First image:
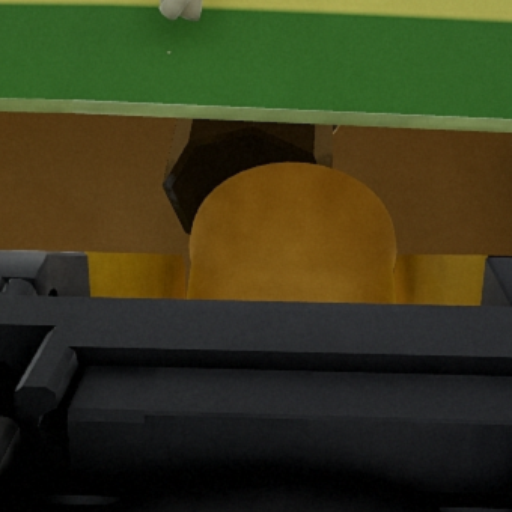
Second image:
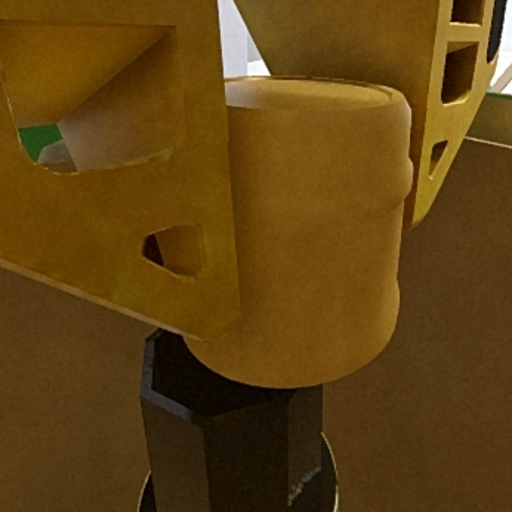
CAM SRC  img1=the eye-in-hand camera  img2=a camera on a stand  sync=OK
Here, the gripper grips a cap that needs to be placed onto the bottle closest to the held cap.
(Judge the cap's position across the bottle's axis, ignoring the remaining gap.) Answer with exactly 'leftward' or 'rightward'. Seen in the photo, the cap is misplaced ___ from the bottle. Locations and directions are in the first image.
rightward
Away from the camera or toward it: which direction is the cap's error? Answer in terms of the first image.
Away from the camera.
